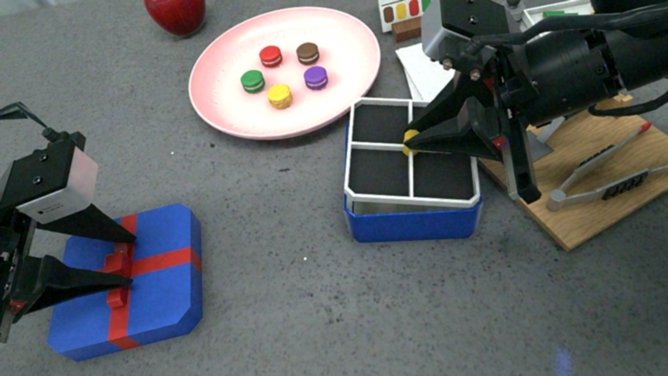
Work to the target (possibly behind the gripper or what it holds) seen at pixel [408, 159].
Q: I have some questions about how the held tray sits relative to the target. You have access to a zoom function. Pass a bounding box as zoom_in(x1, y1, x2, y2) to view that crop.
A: zoom_in(290, 70, 570, 350)
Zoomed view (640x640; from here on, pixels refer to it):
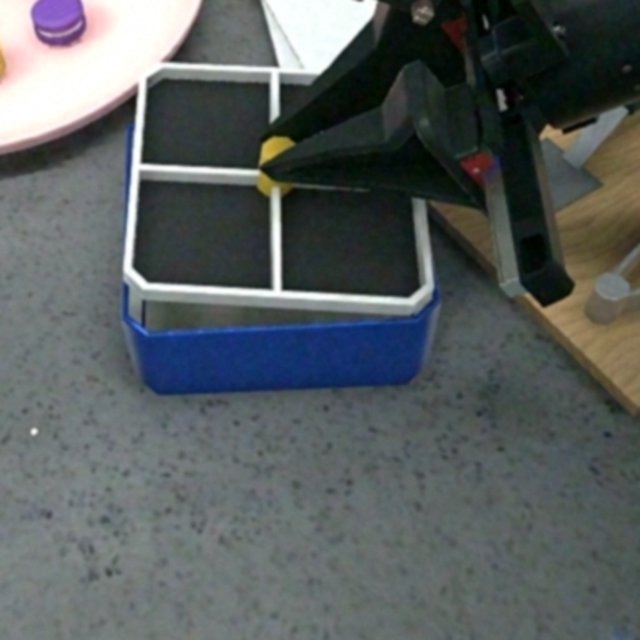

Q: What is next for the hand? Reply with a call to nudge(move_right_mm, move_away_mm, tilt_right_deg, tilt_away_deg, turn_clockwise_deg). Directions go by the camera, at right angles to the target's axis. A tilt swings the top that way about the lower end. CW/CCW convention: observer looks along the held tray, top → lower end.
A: nudge(-1.8, 0.7, -7, 3, -3)

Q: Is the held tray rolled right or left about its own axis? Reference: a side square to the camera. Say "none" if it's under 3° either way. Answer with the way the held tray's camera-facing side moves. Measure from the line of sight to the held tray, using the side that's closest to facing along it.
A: right
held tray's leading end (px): (273, 187)
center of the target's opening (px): (269, 205)
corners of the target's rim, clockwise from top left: (130, 114), (395, 93), (438, 316), (125, 333)
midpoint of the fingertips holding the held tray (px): (266, 162)
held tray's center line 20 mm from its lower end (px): (279, 155)
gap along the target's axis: 12 mm
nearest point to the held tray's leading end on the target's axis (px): (268, 186)
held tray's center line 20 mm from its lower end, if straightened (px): (272, 153)
